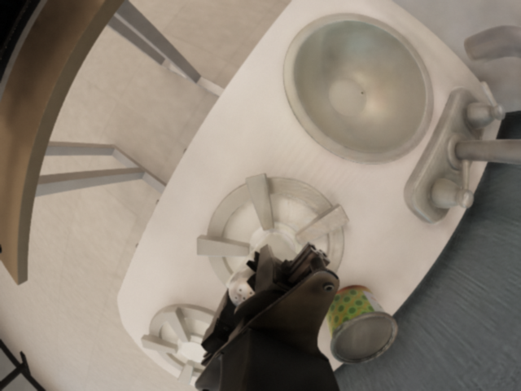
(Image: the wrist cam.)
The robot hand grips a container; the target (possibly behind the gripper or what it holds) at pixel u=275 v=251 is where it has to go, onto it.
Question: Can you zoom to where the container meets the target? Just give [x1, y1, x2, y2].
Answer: [220, 200, 360, 340]
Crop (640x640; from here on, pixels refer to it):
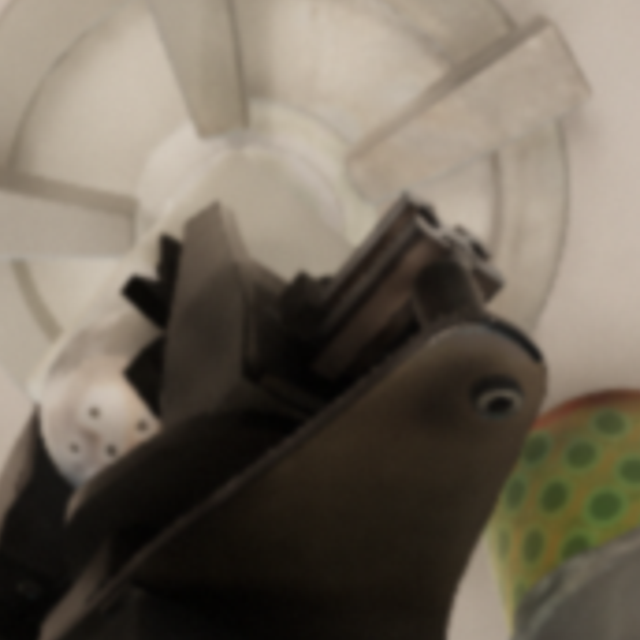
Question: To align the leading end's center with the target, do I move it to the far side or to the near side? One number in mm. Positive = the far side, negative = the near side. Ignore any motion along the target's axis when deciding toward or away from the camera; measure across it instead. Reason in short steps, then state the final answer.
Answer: Leading end at (248, 274), target at (252, 233)
Gap along the axis ≈ 14.8 mm
Pushed straight on, it lands at (249, 244)
Its miss has a component of 10.8 px to the far side
Scale that way ≈ 4.69 px/mm
Offset = 10.8 / 4.69 = 2.3 mm
=> -2.3
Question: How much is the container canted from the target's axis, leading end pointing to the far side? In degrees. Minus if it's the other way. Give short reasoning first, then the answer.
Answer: Leading end at (248, 274)
50 mm back along its center line: (168, 373)
If it were straight, that would be at (241, 415)
The difference has a component of 33.3 px to the near side
At about 6.02 px/mm, that's 33.3 / 6.02 = 5.5 mm
Its rear end leans asin(5.5 / 50) = 6° that way, so its leading end points to the far side
=> 6
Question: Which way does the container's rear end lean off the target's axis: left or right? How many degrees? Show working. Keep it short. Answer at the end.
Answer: Leading end at (248, 274)
50 mm back along its center line: (168, 373)
If it were straight, that would be at (241, 415)
The difference has a component of 74.6 px left
At about 7.11 px/mm, that's 74.6 / 7.11 = 10.5 mm
Its rear end leans asin(10.5 / 50) = 12° that way, so its leading end points right
=> 12° left
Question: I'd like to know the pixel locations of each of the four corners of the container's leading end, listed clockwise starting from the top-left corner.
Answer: (232, 143), (380, 266), (262, 397), (123, 279)
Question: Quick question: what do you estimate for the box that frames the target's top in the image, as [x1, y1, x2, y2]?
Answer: [161, 146, 343, 315]
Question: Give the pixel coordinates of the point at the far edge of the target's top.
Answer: (249, 316)
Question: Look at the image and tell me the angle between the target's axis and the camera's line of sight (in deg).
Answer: 22
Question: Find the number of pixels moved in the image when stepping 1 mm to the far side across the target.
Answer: 4.7
